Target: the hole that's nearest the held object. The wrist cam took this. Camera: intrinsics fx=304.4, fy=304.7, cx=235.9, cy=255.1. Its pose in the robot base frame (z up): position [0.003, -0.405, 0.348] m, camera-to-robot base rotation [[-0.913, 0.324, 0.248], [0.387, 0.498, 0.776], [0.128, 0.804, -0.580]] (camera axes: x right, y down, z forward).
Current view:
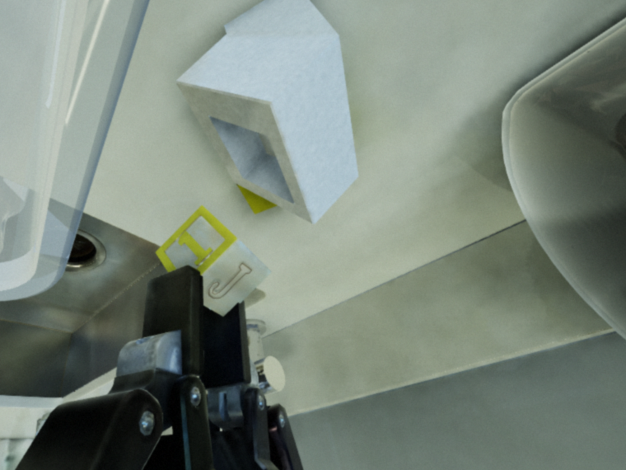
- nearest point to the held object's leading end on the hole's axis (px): [208, 205]
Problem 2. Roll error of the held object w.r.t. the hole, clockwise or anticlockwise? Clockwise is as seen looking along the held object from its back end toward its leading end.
anticlockwise
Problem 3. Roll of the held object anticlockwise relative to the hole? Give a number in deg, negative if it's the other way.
+3
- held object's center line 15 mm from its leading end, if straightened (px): [213, 263]
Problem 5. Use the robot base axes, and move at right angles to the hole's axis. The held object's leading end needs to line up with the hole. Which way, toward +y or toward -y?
-y
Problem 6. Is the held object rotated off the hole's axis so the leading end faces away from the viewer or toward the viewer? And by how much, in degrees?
9 degrees toward
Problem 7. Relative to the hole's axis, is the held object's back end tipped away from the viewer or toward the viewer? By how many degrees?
9 degrees away
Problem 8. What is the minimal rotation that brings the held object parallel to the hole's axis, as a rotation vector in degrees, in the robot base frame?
[4, -6, -6]
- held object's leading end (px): [237, 238]
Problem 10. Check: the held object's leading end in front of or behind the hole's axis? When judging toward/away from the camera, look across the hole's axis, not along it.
behind
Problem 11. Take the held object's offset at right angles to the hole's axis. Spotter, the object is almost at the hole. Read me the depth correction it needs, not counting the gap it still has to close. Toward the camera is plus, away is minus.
+10 mm
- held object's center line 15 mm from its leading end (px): [213, 263]
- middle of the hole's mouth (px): [252, 161]
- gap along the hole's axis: 26 mm
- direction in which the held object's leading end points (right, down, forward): [0.69, -0.72, -0.03]
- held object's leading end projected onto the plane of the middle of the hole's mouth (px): [276, 197]
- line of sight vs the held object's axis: 89 degrees
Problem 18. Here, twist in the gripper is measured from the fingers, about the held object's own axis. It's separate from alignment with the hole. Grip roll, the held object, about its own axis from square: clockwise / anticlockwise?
anticlockwise
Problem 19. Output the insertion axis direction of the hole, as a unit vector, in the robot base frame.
[-0.83, 0.00, -0.56]
